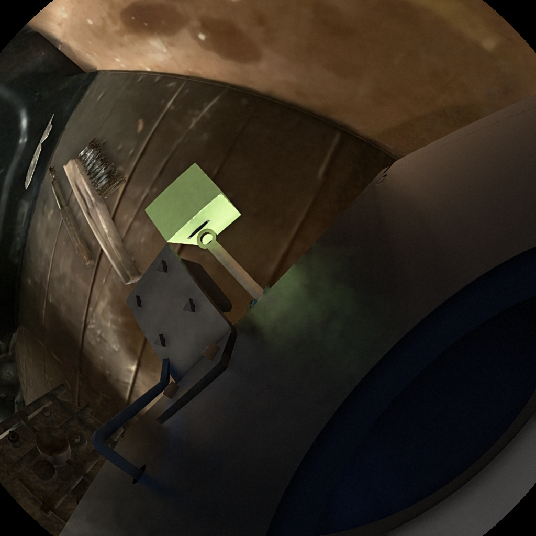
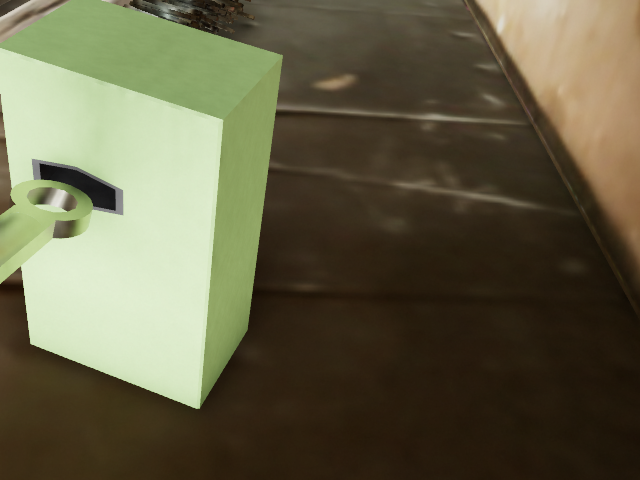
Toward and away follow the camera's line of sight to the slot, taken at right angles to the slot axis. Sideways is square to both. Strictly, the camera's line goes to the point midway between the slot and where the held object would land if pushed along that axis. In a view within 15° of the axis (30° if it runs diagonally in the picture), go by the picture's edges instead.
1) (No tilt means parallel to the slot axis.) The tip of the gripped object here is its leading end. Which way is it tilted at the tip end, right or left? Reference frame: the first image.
left
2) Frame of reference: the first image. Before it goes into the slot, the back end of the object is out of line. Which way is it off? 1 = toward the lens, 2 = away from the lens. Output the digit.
1
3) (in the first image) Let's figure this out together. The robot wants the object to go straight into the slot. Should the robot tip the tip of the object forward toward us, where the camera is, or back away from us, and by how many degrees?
Forward toward us, 14.1 degrees.
